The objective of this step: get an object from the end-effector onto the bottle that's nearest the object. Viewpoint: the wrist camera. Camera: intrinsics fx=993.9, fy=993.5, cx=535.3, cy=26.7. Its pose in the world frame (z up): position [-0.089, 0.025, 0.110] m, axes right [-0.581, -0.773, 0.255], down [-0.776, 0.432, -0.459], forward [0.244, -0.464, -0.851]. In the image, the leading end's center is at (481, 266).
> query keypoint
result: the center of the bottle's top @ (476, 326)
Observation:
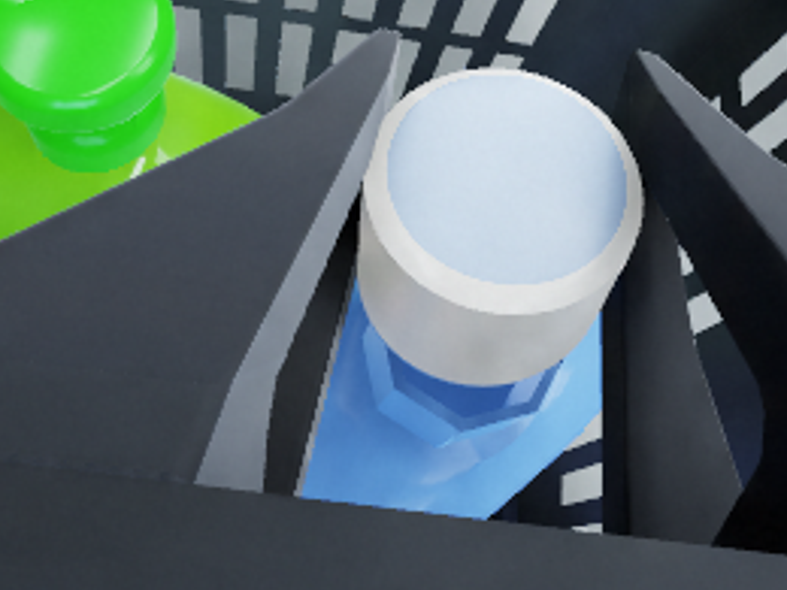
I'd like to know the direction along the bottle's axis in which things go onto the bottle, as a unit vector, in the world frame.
[0.00, 0.00, -1.00]
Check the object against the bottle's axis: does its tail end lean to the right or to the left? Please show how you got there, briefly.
Leading end at (481, 266)
20 mm back along its center line: (506, 179)
If it were straight, that would be at (521, 216)
The difference has a component of 14.2 px to the left
At about 9.36 px/mm, that's 14.2 / 9.36 = 1.5 mm
Its tail end leans asin(1.5 / 20) = 4° that way, so its leading end points to the right
=> left
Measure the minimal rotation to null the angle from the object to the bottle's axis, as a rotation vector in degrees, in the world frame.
[-4, -12, 0]
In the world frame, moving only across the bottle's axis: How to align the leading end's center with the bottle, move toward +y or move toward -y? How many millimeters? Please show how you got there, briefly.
Move to the right ≈ 0.8 mm, along [-0.60, -0.80, 0.00]
Move toward the bottom of the picture ≈ 6.0 mm, along [-0.80, 0.60, 0.00]
y: 0.8 × -0.8 + 6.0 × 0.6 = 3.0 mm
=> +y, 3.0 mm
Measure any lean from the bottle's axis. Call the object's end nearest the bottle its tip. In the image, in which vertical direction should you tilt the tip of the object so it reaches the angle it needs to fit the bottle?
Up
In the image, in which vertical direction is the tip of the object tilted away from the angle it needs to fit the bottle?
Down
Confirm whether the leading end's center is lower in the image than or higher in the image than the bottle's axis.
higher
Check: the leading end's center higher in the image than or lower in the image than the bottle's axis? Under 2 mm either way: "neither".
higher
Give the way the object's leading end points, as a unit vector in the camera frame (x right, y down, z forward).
[-0.18, 0.64, 0.75]
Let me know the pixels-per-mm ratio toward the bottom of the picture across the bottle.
8.4
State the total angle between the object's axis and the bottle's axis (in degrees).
13°
